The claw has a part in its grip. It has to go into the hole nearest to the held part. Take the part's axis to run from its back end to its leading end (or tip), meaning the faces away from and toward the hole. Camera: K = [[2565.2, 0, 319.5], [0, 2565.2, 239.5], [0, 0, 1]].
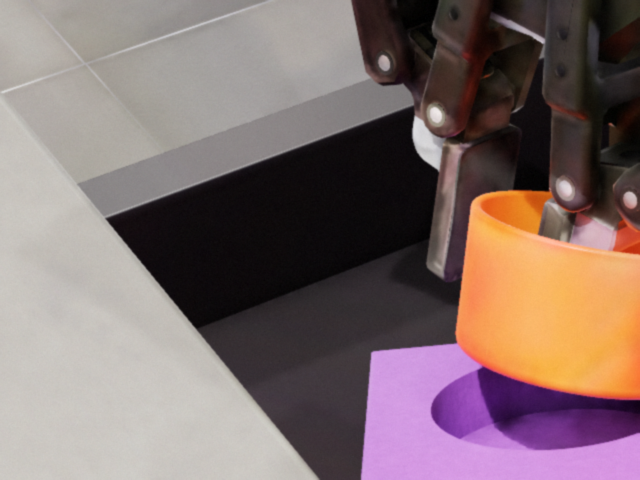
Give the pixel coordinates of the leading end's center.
(574, 364)

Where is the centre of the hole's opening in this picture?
(558, 398)

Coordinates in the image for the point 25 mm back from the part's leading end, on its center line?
(593, 261)

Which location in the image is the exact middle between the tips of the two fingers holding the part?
(509, 297)

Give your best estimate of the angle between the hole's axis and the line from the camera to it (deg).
68°

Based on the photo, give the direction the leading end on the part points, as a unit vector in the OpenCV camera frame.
[-0.15, 0.96, 0.23]

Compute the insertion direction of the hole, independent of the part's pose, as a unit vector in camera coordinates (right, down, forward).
[0.12, 0.94, 0.31]

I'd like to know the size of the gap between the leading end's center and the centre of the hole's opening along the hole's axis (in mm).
8 mm

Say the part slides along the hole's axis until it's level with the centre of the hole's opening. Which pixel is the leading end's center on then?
(577, 394)

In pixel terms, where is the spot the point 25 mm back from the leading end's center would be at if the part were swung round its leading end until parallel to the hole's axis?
(565, 263)

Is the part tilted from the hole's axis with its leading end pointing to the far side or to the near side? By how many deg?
near side, 6°

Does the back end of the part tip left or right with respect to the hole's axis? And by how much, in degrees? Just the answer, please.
right, 15°

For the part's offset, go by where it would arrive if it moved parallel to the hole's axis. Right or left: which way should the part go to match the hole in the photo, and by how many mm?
Left, 5 mm

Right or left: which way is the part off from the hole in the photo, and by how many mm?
Right, 5 mm

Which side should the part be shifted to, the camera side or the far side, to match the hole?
The camera side, 2 mm.

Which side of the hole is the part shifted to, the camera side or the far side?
The far side, 2 mm.
